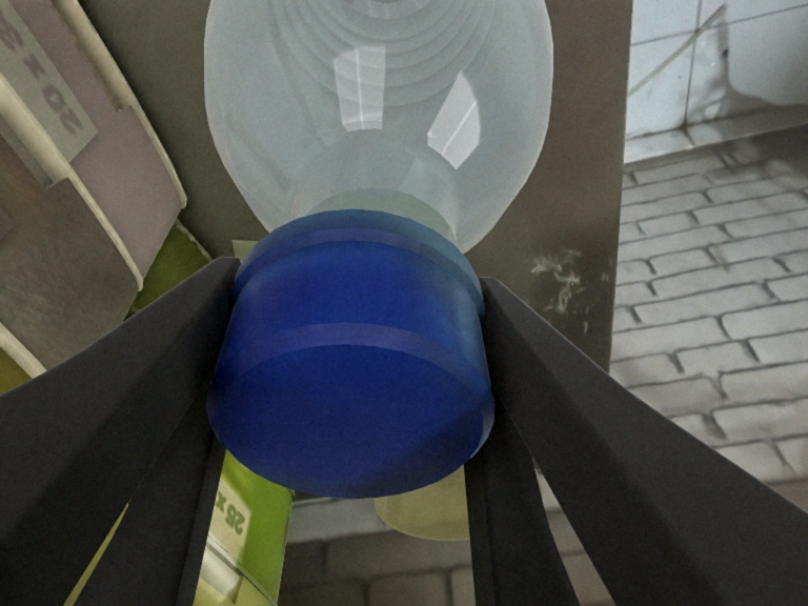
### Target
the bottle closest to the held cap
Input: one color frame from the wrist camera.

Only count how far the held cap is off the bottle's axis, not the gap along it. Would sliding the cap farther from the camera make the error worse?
Yes

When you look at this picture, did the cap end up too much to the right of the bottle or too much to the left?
left

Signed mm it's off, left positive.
2.0 mm

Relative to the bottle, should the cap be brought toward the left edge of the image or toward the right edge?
It should be brought toward the right edge.
